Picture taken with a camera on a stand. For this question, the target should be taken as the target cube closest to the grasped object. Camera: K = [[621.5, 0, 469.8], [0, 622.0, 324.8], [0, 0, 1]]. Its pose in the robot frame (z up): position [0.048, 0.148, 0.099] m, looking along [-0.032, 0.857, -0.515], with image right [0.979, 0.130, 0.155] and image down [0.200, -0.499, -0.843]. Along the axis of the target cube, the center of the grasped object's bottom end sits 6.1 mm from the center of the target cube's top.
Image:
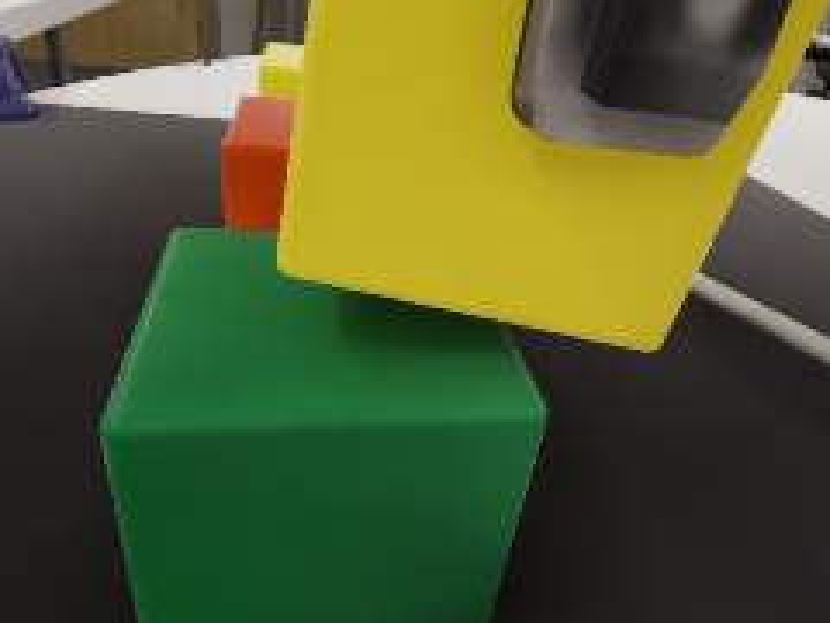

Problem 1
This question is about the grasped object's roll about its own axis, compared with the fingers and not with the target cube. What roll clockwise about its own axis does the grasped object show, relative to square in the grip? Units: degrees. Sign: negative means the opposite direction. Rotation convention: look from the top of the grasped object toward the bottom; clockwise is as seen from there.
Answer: 11

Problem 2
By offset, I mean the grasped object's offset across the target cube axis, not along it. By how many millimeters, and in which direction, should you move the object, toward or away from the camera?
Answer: 12.3 mm toward the camera

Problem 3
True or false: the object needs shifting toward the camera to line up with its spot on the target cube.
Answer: True

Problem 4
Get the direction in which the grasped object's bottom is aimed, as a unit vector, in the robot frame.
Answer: [-0.10, -0.06, -0.99]

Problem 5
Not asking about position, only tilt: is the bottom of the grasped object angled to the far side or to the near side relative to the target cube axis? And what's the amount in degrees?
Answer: 2° to the near side

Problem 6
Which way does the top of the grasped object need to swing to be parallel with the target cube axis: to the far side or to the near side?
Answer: near side

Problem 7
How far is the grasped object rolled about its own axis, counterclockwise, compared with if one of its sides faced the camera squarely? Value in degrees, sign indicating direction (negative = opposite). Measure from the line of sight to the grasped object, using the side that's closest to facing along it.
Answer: 9

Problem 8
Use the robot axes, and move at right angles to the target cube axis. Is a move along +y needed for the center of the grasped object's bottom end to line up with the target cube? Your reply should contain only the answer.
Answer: no

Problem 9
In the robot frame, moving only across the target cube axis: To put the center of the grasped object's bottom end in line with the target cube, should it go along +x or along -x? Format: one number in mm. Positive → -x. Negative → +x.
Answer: 16.3

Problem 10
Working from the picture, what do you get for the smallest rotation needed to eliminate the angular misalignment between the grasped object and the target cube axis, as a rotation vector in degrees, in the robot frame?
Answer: [3, -6, 0]

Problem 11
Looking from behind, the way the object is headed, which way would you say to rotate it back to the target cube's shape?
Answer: Counterclockwise.

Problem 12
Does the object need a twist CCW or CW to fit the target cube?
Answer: It needs an 11° twist CCW.

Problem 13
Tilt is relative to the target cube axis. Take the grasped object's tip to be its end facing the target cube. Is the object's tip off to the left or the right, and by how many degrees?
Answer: The left, 6°

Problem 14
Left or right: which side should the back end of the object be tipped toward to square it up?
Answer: Left

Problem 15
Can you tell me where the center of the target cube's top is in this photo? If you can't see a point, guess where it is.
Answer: (334, 302)

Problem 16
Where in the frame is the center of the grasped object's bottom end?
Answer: (467, 244)

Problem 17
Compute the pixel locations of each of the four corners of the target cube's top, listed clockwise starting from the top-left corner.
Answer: (170, 223), (463, 236), (555, 409), (92, 427)

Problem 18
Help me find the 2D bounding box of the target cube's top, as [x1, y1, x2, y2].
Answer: [92, 223, 555, 427]

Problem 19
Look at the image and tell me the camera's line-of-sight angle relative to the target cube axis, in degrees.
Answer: 60

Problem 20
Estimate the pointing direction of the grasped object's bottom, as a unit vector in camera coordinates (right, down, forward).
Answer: [-0.26, 0.85, 0.47]

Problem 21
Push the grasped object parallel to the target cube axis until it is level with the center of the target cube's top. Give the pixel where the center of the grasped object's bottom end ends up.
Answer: (461, 278)
